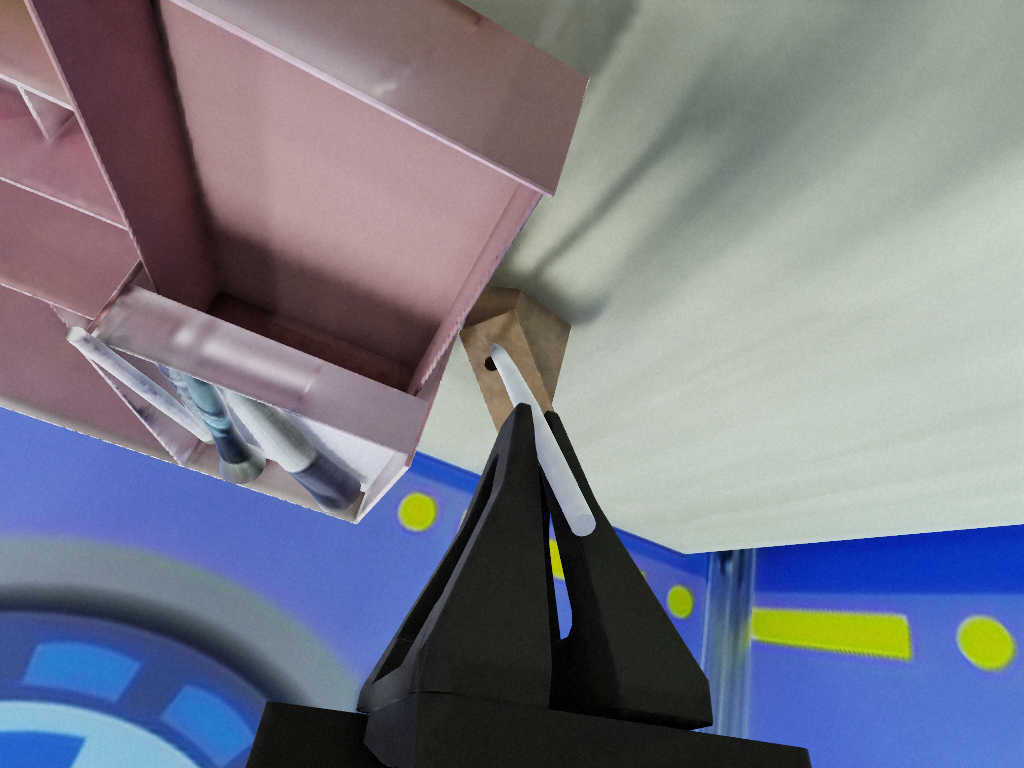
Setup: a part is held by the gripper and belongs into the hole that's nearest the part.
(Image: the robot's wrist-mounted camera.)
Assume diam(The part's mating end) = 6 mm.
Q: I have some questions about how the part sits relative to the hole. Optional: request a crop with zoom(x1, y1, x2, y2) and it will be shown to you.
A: zoom(450, 290, 550, 390)
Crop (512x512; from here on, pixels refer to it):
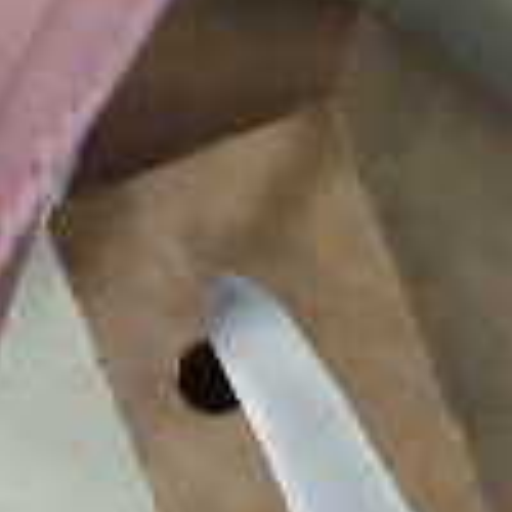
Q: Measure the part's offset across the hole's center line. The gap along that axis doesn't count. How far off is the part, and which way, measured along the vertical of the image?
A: 7.2 mm toward the top
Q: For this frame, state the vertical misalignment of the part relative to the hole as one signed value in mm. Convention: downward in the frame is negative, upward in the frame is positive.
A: +7.2 mm
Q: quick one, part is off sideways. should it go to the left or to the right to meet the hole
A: to the left
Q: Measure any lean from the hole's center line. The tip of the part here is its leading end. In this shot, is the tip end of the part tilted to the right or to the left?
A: It's tilted to the left.
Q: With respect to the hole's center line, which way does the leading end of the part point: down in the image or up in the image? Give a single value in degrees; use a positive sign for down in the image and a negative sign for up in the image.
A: -17
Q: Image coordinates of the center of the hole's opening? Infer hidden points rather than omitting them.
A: (213, 375)
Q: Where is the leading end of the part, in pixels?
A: (226, 290)
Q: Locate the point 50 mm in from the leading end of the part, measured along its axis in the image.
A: (314, 461)
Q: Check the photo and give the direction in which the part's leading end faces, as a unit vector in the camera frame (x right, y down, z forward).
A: [-0.15, -0.30, 0.94]
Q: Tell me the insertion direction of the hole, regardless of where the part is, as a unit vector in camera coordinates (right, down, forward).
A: [-0.04, 0.00, 1.00]
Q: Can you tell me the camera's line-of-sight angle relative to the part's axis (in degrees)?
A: 15 degrees
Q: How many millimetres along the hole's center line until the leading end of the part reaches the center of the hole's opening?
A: Hard to tell from nearly end-on: probably 0 to 12 mm. A side view would settle it.
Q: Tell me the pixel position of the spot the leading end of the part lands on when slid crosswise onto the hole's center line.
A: (213, 374)
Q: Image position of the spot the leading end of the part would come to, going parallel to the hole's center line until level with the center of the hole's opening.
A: (225, 292)
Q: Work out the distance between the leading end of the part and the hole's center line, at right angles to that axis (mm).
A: 7.3 mm
